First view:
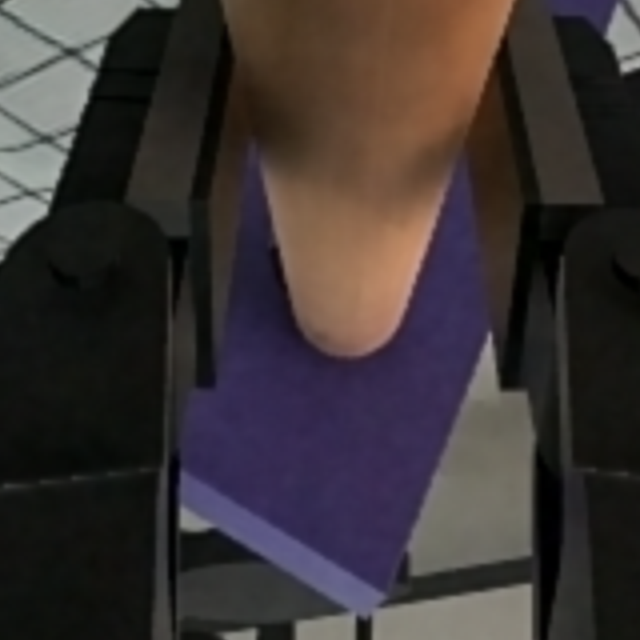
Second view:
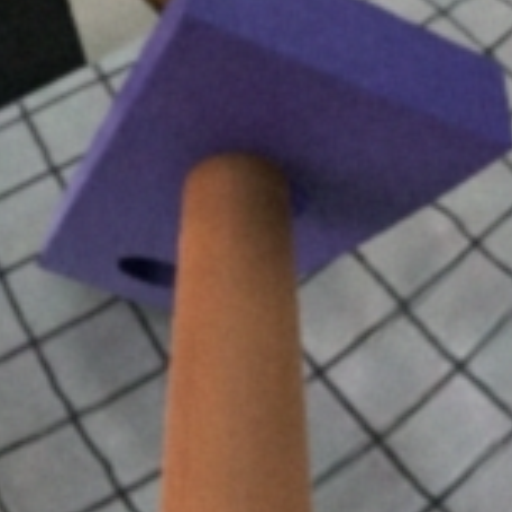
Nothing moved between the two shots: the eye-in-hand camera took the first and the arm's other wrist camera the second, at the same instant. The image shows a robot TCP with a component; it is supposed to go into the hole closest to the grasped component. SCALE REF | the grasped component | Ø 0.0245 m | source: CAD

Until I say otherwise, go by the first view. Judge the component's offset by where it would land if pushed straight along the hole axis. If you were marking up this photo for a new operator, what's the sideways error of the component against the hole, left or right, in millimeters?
Right, 7.0 mm
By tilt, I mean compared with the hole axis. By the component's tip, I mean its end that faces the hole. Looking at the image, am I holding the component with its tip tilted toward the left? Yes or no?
No
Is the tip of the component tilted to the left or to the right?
The tip is tilted to the right.
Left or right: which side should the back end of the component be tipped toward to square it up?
Right
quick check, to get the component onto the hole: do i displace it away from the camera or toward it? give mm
away from the camera, 9.5 mm
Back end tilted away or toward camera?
toward
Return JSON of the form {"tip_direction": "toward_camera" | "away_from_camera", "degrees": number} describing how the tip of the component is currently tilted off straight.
{"tip_direction": "away_from_camera", "degrees": 15}
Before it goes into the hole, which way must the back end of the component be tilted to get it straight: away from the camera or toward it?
The back end must be tilted 15° away from the camera.
